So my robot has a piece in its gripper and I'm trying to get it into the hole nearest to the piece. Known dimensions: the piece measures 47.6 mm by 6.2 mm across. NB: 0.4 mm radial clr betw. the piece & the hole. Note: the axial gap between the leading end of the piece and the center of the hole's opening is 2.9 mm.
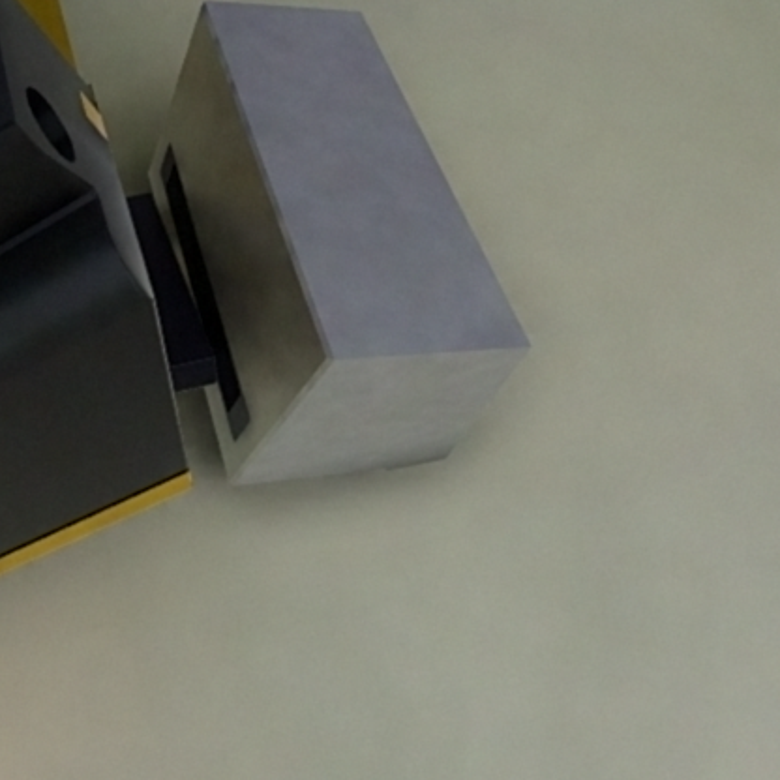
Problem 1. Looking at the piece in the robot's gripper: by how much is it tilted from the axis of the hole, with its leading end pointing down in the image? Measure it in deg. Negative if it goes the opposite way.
-10
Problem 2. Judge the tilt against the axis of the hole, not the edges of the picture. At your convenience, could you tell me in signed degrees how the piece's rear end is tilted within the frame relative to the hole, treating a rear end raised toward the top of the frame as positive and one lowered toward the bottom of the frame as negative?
-10°
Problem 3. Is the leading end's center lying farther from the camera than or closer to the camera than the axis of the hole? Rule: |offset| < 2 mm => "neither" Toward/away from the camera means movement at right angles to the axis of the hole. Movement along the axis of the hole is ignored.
neither
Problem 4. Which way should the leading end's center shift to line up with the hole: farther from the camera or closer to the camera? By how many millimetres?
Closer, 0.9 mm
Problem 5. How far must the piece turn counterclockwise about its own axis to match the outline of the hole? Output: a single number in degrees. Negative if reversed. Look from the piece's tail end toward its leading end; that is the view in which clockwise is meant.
-18
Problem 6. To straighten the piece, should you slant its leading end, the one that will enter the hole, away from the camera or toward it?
away
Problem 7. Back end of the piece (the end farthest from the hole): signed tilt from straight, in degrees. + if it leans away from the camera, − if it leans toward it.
12°
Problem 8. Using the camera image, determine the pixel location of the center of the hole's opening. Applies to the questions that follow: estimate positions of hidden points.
x=199, y=279
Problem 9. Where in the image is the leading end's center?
x=181, y=276
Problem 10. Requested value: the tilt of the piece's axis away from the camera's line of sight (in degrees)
83°
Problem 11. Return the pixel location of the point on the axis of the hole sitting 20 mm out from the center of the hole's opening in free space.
x=86, y=283
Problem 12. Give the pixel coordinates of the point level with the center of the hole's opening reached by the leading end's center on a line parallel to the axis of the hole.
x=197, y=276
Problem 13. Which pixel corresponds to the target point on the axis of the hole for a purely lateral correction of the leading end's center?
x=183, y=280
